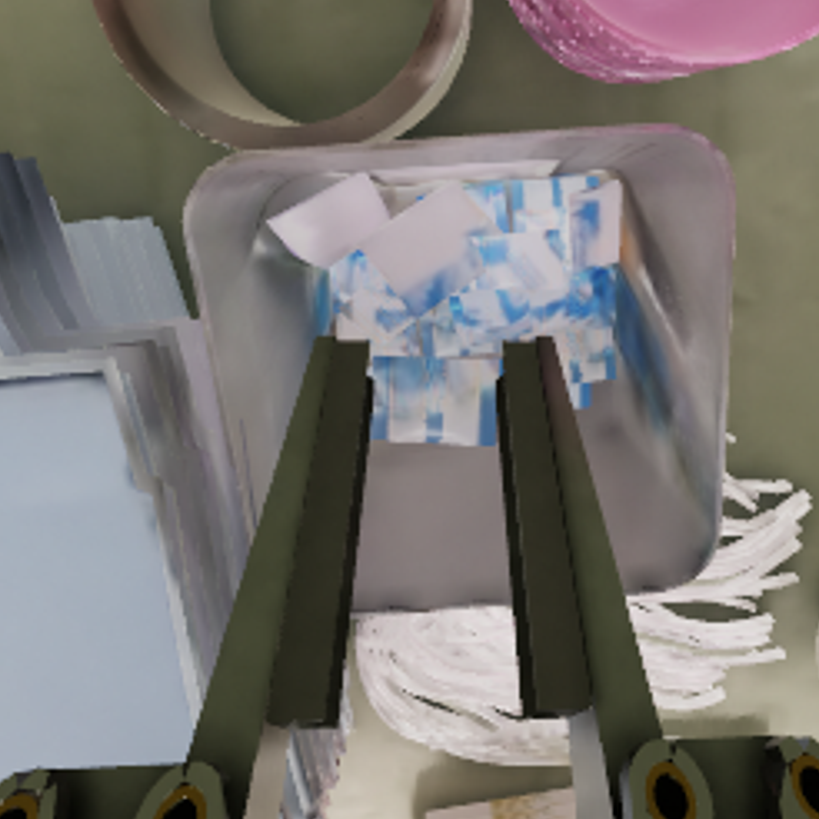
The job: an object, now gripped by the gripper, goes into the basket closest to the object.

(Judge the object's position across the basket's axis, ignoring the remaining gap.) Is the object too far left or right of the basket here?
left

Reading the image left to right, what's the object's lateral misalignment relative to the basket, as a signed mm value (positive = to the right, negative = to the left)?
-10 mm

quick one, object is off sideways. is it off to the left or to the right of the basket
to the left

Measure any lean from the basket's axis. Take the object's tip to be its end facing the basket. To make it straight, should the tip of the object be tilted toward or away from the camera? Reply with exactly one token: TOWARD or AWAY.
TOWARD

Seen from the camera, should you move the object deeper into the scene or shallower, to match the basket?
Deeper

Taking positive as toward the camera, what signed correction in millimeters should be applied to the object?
-3 mm

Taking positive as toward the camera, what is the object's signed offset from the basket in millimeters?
+3 mm
